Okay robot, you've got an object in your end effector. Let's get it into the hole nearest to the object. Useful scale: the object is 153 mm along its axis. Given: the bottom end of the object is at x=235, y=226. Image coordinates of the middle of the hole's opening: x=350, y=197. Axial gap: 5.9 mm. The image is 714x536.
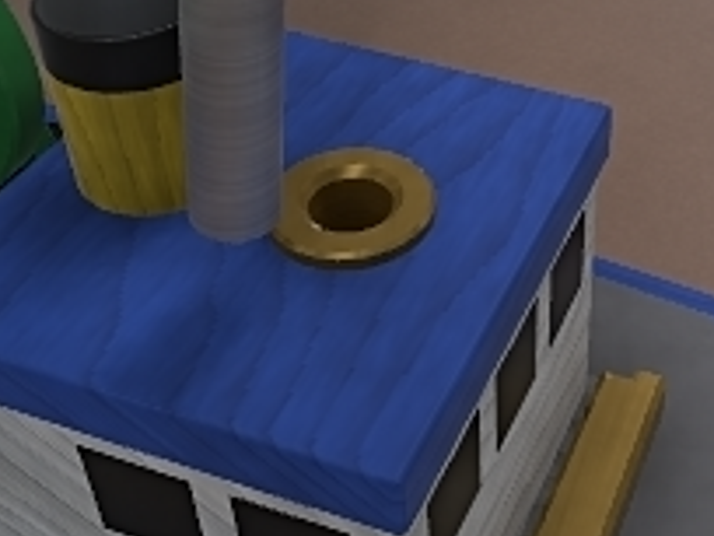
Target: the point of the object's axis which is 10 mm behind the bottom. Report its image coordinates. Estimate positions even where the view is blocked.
x=234, y=138
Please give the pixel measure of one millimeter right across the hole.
10.2
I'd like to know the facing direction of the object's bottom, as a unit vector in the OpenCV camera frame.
[-0.17, 0.80, 0.57]
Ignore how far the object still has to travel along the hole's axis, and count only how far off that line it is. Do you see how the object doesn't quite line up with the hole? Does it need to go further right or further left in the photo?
It needs to go further right.
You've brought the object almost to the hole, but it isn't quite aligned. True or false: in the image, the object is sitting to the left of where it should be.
True
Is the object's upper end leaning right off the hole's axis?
Yes
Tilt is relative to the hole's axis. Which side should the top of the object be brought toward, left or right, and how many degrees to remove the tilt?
Left, 7°
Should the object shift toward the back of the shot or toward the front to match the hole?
Toward the back
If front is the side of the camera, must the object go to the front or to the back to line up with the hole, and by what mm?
To the back, 8.6 mm.
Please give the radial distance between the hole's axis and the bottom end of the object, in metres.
0.0138
